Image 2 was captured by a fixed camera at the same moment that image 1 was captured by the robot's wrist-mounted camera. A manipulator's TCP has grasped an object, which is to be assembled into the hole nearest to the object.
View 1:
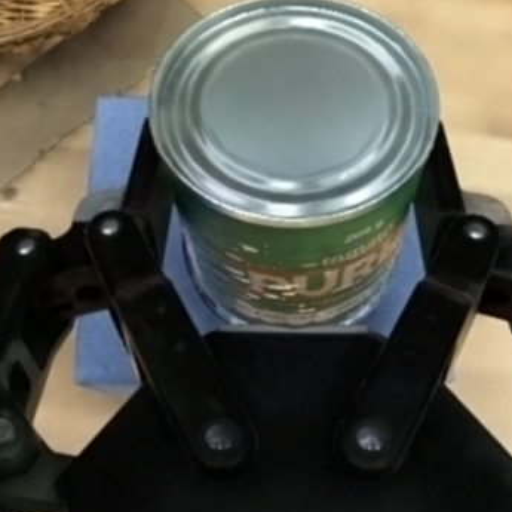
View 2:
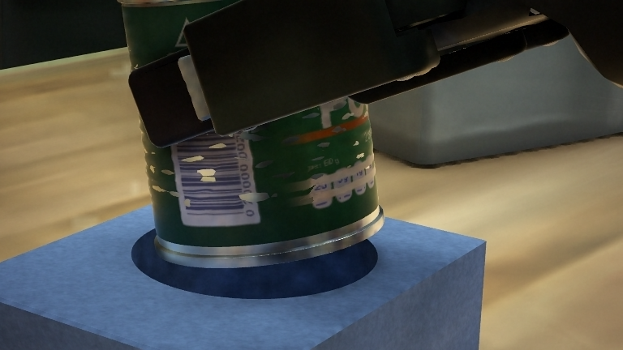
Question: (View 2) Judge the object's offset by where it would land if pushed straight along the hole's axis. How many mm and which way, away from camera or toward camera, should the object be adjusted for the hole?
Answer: 2.3 mm away from the camera.

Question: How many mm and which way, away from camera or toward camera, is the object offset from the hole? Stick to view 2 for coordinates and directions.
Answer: 2.3 mm toward the camera.

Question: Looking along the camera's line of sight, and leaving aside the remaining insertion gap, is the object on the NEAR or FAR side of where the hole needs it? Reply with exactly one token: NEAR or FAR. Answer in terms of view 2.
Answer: NEAR

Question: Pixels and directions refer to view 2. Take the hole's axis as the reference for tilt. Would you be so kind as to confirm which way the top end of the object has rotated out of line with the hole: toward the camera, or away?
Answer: Away

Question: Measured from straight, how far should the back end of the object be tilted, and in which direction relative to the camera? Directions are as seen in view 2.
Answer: 5°, toward the camera

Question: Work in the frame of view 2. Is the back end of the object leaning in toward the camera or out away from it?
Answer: away

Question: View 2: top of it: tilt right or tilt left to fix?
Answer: right

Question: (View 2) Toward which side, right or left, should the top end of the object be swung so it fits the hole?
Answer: right

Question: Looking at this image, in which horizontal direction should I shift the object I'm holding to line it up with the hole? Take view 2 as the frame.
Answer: To the left.

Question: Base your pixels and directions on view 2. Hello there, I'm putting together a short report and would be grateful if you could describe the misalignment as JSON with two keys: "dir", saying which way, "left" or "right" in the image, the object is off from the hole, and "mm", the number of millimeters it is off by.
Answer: {"dir": "right", "mm": 4.3}
